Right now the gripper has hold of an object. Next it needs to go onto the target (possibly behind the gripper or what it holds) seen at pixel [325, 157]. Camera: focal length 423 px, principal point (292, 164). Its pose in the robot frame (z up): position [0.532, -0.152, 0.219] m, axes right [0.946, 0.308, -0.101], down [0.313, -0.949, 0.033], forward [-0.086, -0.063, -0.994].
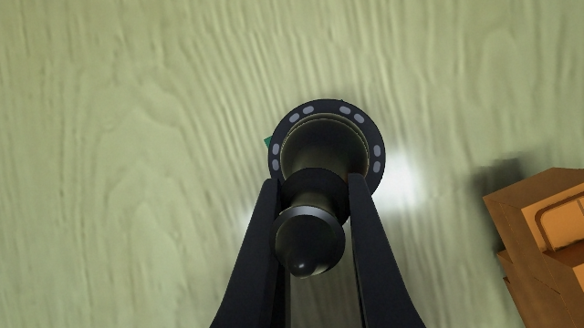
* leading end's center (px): (325, 155)
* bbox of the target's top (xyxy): [267, 98, 386, 216]
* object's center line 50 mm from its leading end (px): (310, 223)
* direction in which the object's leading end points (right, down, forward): [0.14, -0.31, 0.94]
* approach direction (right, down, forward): [0.10, -0.03, 0.99]
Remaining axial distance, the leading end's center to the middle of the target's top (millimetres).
Hard to tell when looking along the axis: probably 0 to 14 mm. A look from the side would settle it.
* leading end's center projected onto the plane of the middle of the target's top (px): (325, 155)
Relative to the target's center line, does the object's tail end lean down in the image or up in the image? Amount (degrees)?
down, 15.9°
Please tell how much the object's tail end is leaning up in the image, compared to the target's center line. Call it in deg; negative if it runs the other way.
-15.9
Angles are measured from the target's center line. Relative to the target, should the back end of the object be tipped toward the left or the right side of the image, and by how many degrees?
Toward the right side, 2.2 degrees
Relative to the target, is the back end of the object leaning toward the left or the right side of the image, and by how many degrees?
Toward the left side, 2.2 degrees
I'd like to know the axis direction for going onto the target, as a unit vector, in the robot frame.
[0.00, 0.00, -1.00]
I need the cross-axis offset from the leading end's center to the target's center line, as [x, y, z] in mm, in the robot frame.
[0.4, -0.8, 0.0]
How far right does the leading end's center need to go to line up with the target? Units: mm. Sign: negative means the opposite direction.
0.1
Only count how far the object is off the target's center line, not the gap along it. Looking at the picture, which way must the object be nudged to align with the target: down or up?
Down
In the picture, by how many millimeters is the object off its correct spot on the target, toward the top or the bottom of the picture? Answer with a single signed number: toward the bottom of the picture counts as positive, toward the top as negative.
-0.9 mm
